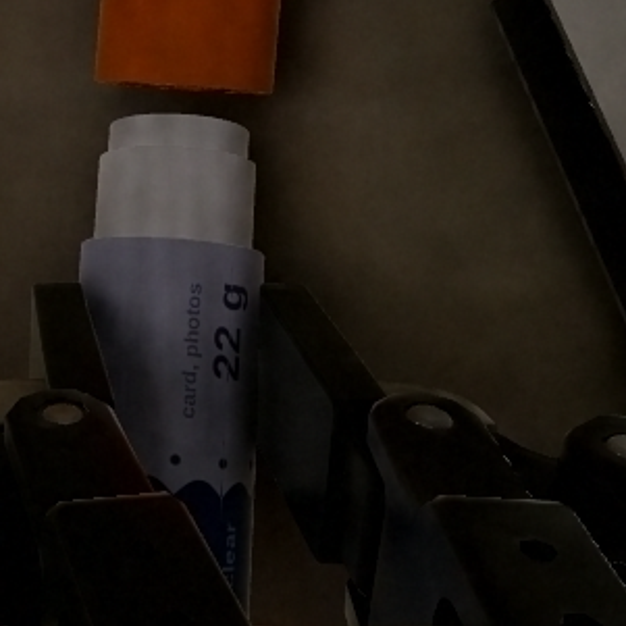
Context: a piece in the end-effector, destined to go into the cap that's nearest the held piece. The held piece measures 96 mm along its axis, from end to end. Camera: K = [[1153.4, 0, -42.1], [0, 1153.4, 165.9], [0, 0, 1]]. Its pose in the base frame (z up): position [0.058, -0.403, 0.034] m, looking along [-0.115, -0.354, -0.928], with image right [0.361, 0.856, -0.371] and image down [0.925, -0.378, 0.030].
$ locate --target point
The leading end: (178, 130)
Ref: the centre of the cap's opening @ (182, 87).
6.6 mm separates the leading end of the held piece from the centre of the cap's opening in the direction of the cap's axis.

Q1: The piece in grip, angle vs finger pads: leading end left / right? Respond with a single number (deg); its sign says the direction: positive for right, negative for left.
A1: 5
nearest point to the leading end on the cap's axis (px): (178, 130)
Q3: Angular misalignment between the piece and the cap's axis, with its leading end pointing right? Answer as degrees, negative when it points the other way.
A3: -1
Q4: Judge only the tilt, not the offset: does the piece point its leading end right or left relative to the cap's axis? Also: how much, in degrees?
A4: 1° left
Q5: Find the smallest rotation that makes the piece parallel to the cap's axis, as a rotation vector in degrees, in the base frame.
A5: [6, 12, -4]
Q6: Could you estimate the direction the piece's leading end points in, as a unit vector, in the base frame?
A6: [-0.89, 0.38, -0.24]
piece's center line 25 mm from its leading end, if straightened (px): (164, 294)
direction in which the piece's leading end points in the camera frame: [0.09, -0.98, 0.19]
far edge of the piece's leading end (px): (177, 145)
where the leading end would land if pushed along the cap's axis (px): (182, 87)
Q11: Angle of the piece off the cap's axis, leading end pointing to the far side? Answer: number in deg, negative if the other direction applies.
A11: 14
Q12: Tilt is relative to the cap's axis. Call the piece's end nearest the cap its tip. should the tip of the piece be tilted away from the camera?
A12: no
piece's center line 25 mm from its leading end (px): (168, 295)
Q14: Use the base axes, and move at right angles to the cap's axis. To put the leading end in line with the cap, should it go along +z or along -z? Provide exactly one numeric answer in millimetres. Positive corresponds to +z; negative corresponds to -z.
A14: -2.6
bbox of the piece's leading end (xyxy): [110, 113, 248, 146]
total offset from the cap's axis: 2.6 mm
